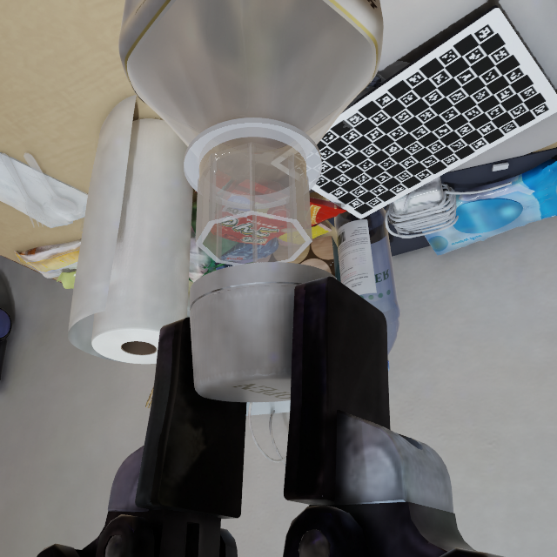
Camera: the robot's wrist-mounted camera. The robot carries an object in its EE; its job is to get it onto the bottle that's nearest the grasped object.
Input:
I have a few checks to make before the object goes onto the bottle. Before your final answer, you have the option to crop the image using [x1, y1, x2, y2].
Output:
[110, 100, 410, 400]
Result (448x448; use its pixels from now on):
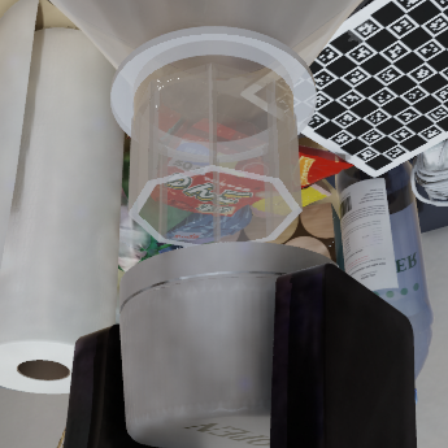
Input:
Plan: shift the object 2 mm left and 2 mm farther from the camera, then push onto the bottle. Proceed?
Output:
No. Swing the object's back end 5.9° closer to the camera, pivoting on its leading end. Then make that move, and slide it straight on.
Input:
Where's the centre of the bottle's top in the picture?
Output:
[215, 212]
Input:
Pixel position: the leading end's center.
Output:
[231, 283]
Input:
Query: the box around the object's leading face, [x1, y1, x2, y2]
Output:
[119, 241, 341, 315]
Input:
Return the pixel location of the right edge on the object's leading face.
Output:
[342, 278]
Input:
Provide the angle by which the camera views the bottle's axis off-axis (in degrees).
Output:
60.4°
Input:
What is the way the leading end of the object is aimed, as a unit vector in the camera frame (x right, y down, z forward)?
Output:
[-0.05, -0.94, 0.34]
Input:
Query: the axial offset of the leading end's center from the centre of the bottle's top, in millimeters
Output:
13 mm
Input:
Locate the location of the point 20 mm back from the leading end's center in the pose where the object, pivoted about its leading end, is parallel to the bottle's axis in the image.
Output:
[234, 423]
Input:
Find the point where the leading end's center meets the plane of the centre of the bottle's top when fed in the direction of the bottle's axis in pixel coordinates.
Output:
[229, 204]
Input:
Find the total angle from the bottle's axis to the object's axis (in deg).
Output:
6.0°
